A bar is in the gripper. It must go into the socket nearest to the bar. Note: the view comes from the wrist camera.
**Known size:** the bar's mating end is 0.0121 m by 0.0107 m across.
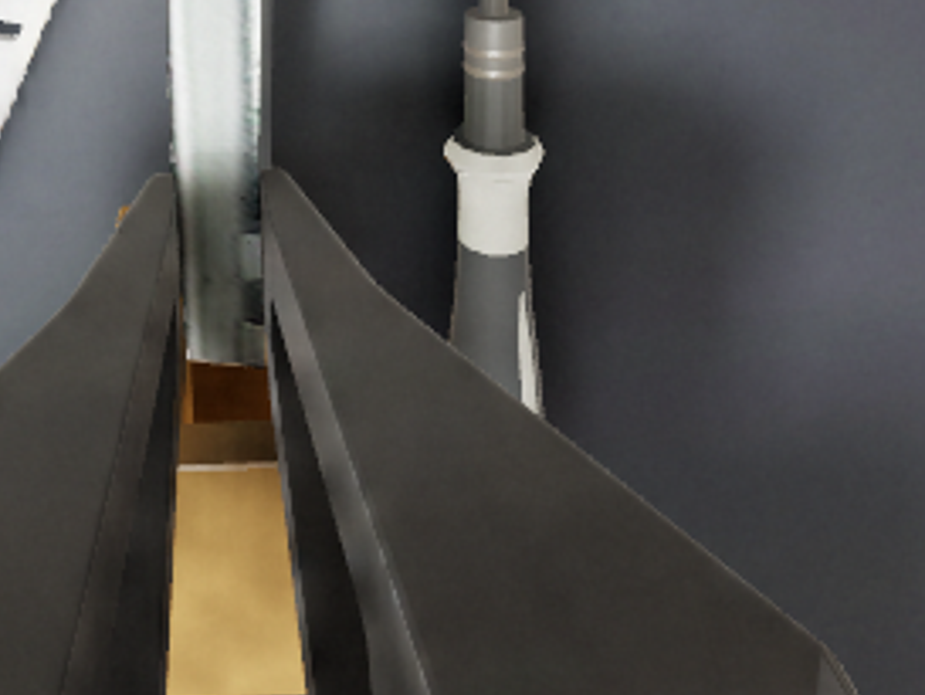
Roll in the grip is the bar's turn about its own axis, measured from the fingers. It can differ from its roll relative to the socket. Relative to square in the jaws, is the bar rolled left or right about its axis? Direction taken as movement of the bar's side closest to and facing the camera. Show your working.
Across its leading end, its midline runs from [193, 335] to [270, 341]
Square in the fingers, that would run from [192, 340] to [270, 336]
So it's rolled about 11° left
Answer: left
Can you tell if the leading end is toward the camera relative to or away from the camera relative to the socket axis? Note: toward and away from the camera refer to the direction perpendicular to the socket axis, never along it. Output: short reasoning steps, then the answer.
Leading end at [231, 338], socket at [233, 380]
Gap along the axis ≈ 2.9 mm
Pushed straight in, it lands at [232, 357]
Its miss has a component of 23.1 px away from the camera
Scale that way ≈ 5.38 px/mm
Offset = 23.1 / 5.38 = 4.3 mm
Answer: away
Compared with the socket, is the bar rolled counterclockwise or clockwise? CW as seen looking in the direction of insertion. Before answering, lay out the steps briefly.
Across its leading end, its midline runs from [193, 335] to [270, 341]
Matched to the socket, that would run from [192, 339] to [270, 337]
So it's rolled about 9° clockwise
Answer: clockwise
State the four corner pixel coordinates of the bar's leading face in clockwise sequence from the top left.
[202, 306], [275, 313], [264, 373], [184, 366]
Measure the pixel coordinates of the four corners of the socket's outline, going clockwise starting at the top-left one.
[187, 345], [279, 342], [285, 420], [182, 423]
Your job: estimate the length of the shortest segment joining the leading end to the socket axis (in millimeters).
4.3 mm
